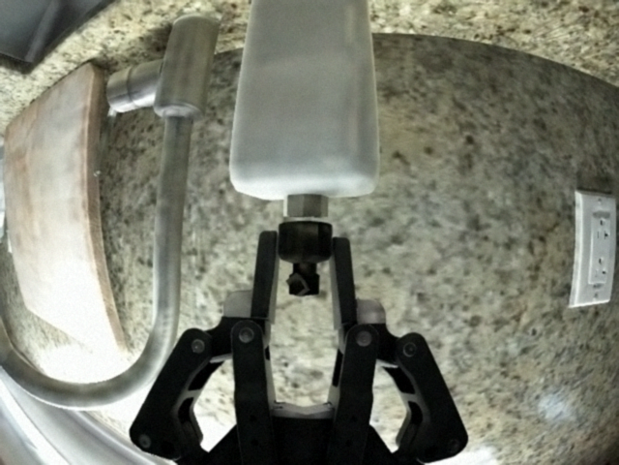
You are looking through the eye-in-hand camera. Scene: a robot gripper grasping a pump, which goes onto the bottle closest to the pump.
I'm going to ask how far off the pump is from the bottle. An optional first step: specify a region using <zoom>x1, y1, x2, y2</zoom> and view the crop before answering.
<zoom>250, 210, 370, 330</zoom>
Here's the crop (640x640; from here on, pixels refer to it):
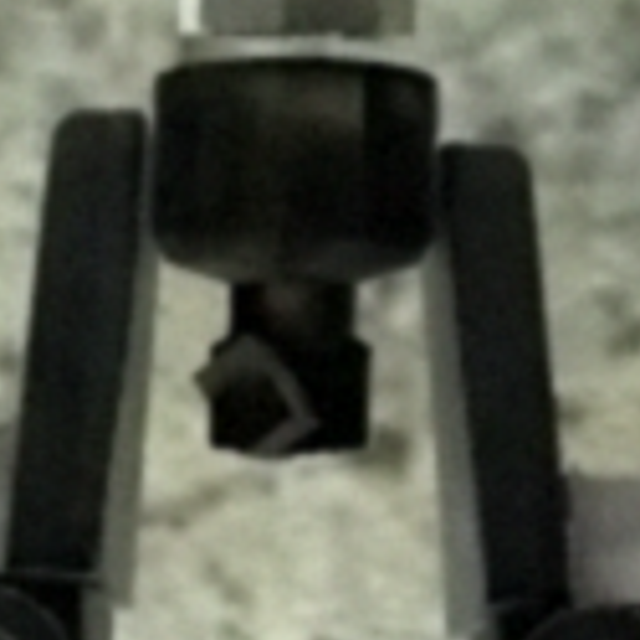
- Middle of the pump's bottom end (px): [297, 77]
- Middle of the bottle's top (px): [295, 34]
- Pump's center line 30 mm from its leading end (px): [287, 446]
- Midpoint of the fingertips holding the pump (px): [293, 178]
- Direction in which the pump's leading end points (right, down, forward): [0.03, -1.00, 0.10]
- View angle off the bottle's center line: 87.8°
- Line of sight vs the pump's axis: 82.9°
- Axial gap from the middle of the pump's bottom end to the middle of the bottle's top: 3.6 mm
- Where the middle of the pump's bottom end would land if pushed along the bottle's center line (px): [298, 33]
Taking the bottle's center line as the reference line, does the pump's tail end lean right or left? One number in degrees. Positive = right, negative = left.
0.0
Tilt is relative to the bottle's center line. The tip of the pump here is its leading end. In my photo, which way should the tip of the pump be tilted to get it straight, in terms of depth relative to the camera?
Toward the camera
